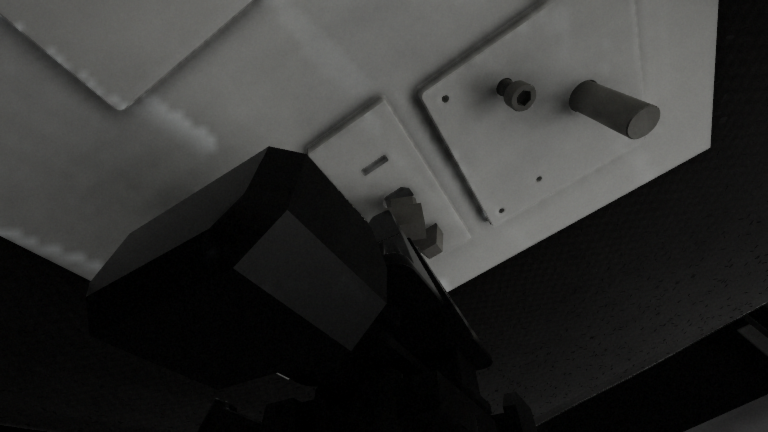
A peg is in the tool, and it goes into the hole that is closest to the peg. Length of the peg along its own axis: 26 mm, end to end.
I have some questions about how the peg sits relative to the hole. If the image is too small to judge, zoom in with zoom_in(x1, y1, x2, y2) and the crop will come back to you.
zoom_in(360, 150, 460, 250)
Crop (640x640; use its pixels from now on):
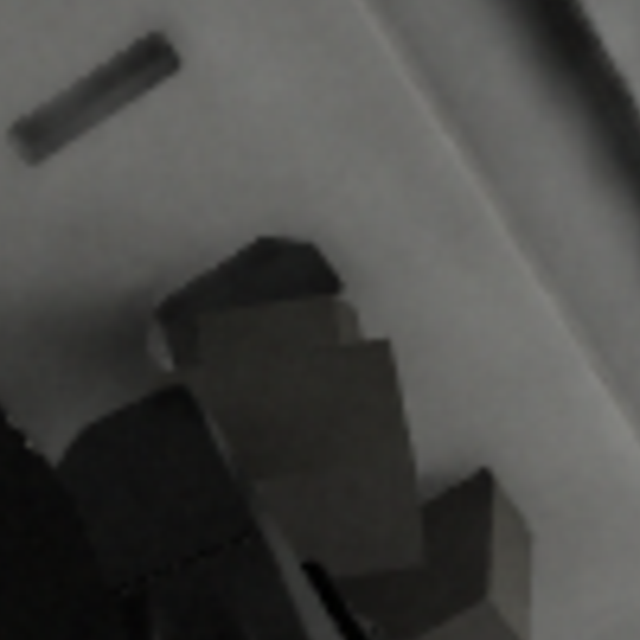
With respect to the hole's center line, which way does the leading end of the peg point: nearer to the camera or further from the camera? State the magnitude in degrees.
Nearer, 1°
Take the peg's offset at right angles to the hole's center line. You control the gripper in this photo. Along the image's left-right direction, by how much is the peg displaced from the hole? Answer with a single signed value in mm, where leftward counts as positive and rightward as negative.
-2 mm
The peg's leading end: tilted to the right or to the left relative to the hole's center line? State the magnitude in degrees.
Right, 9°
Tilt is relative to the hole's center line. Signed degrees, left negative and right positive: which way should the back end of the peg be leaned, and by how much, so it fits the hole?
+9°
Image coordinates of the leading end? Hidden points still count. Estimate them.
[269, 338]
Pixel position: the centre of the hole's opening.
[236, 305]
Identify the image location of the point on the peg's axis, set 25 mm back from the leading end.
[293, 523]
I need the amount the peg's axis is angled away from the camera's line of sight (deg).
38°
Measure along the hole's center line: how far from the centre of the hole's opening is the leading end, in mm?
7 mm
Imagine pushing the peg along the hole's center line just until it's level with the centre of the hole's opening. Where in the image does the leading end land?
[253, 299]
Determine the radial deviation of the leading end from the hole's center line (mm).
2 mm
